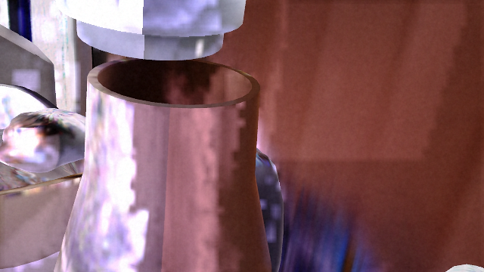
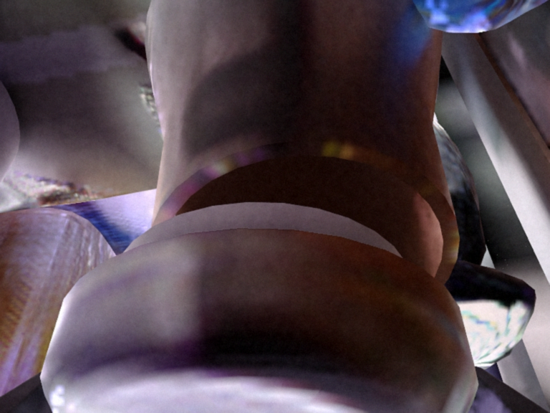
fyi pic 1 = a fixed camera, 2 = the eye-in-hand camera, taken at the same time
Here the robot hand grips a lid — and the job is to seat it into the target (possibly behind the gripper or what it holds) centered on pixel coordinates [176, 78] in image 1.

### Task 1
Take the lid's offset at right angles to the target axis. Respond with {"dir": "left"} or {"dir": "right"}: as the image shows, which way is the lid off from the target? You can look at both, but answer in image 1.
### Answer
{"dir": "left"}

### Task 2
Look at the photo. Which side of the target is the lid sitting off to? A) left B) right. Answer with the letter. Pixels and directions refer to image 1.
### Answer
A

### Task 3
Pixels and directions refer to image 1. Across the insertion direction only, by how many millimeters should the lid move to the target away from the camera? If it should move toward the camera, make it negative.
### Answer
-6 mm

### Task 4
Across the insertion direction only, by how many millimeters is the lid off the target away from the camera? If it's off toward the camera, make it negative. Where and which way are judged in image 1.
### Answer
+6 mm

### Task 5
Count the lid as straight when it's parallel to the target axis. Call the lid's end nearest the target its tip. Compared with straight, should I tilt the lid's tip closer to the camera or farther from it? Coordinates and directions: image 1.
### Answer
Closer to the camera.
